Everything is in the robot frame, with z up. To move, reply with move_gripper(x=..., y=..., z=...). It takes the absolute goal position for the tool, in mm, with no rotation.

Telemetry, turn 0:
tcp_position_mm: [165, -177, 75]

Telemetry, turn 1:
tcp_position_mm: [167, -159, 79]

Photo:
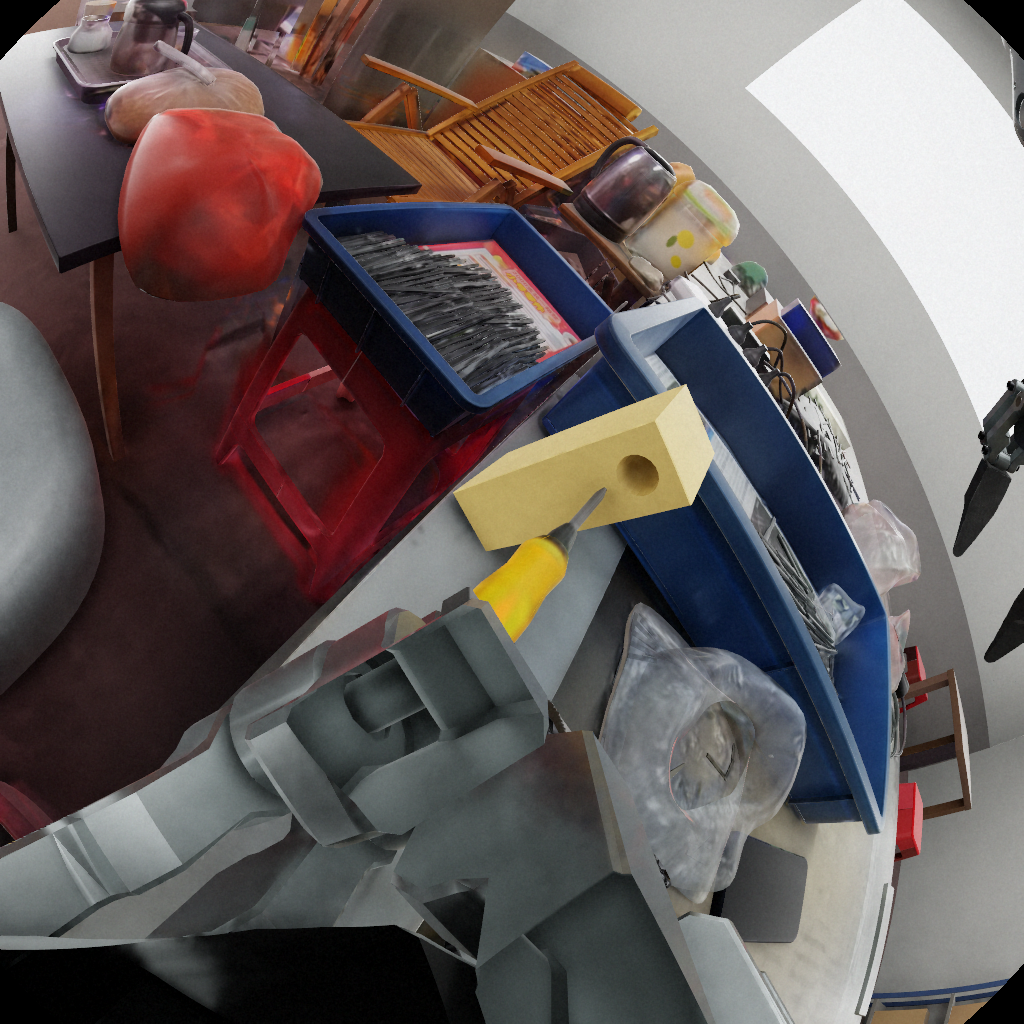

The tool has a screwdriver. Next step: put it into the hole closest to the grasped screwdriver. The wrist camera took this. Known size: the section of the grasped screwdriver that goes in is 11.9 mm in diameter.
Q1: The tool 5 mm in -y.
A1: move_gripper(x=167, y=-164, z=79)
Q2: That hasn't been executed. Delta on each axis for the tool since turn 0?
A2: [2, 18, 4]
